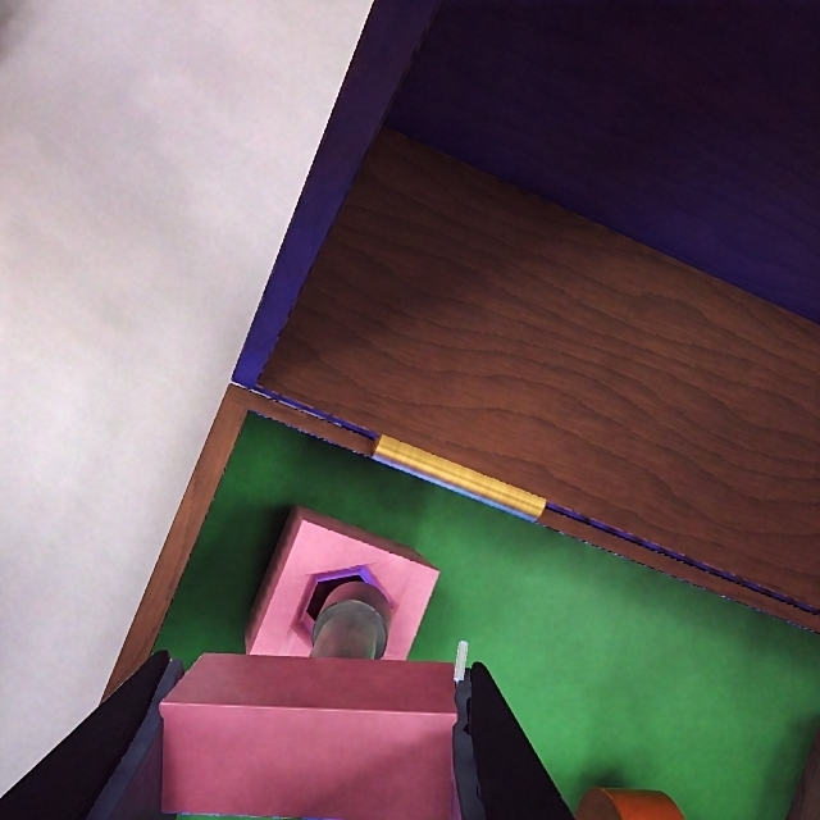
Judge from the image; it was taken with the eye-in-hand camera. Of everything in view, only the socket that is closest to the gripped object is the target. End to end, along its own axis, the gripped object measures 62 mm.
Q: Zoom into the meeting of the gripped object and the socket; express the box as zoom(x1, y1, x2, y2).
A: zoom(220, 490, 490, 760)
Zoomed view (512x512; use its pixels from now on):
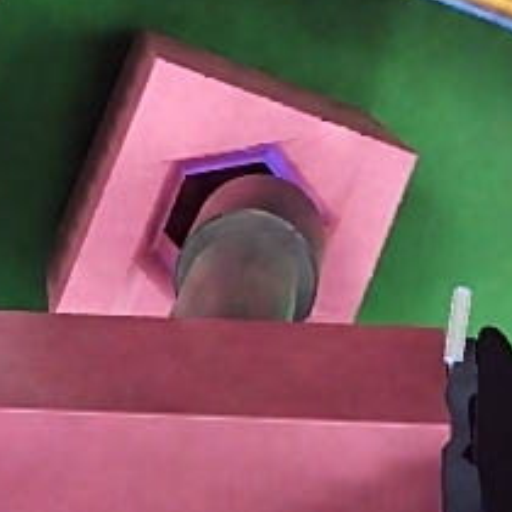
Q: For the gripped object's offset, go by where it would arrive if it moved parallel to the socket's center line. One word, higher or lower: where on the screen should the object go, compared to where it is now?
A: lower
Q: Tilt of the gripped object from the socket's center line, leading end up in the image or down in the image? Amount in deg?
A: up, 0.8°
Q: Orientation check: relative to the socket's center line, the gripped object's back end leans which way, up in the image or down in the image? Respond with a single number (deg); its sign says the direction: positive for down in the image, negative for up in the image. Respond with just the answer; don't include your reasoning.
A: +0.8
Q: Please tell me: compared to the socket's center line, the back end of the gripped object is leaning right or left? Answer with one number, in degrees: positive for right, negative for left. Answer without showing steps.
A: -12.0
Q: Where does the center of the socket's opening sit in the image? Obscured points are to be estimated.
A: [237, 240]
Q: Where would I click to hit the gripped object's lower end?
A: [260, 238]
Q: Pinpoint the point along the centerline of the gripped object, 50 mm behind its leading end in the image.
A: [190, 440]
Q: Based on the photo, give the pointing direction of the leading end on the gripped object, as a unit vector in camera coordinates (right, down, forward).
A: [0.03, -0.03, 1.00]
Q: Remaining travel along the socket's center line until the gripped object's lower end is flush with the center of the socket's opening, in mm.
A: Can't tell exactly when looking along the axis: roughly 0 to 12 mm. A side view would settle it.
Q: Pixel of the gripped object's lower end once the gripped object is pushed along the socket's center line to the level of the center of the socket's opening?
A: [247, 217]
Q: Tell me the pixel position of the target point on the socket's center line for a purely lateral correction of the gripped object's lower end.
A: [249, 263]
